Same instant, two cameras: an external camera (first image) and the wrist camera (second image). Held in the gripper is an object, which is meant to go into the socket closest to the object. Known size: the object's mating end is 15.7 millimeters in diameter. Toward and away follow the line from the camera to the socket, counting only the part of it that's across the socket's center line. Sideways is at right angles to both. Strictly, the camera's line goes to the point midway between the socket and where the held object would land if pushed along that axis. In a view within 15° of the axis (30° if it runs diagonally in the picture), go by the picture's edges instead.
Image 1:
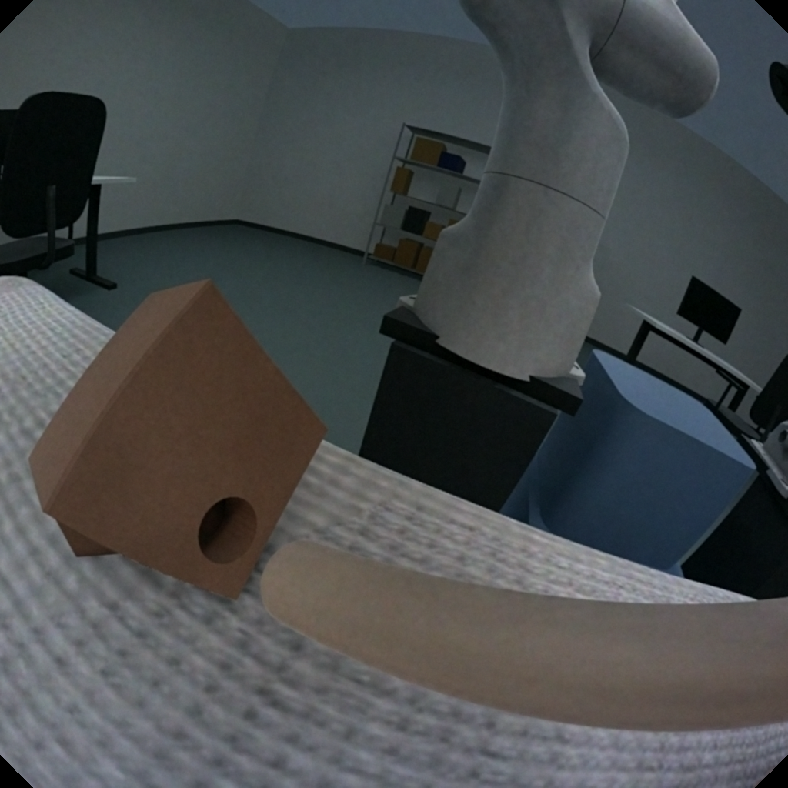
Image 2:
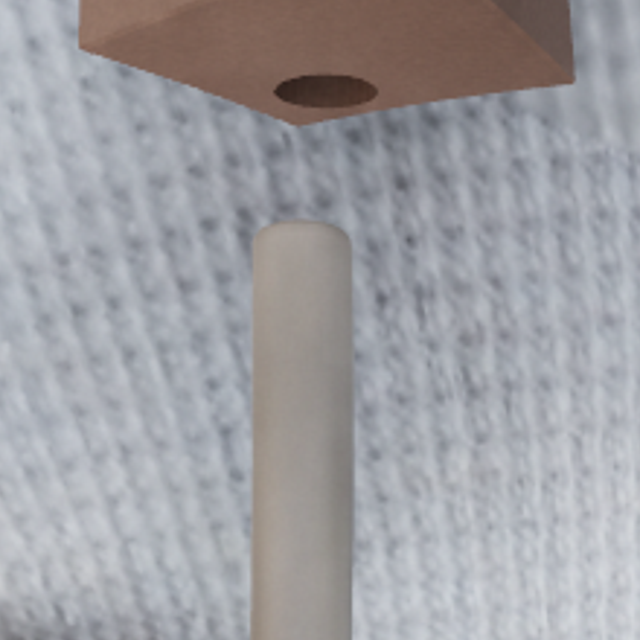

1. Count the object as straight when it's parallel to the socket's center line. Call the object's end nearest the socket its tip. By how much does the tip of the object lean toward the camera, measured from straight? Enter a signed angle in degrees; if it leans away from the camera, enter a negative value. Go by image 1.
-7°
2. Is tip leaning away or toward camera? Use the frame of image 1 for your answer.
away
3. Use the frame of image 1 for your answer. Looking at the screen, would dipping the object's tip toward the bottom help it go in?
No
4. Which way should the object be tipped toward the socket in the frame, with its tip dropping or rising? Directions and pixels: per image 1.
rising
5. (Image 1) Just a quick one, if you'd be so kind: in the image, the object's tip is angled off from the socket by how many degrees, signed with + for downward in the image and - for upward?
+4°
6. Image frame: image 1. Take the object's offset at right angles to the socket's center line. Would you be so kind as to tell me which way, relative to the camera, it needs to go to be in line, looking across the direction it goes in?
Away from the camera
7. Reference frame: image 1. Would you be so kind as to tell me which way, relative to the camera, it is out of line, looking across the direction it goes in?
Toward the camera
